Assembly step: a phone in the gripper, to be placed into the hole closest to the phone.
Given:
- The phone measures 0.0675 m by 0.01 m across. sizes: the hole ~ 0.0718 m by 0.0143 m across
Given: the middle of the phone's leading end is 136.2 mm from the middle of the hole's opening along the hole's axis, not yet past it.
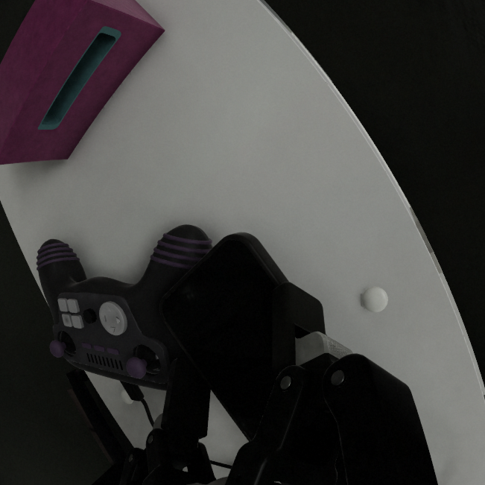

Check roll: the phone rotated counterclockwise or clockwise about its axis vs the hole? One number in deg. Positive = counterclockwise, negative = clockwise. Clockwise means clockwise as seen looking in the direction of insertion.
+4
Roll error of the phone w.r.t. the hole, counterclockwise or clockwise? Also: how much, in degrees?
counterclockwise, 4°
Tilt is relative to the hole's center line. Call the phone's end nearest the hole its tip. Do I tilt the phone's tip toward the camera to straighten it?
Yes.
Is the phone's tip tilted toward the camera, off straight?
No.
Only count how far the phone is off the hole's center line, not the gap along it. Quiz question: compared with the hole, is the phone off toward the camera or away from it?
Toward it
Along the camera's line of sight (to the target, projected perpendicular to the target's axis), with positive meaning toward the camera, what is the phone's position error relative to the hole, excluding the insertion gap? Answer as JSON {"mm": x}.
{"mm": 8.0}
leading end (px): (194, 267)
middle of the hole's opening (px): (76, 81)
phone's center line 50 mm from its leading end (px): (257, 356)
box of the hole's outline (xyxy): [40, 32, 118, 124]
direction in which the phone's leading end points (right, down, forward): [-0.57, -0.81, 0.11]
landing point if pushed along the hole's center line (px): (67, 77)
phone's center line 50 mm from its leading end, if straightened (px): (255, 356)
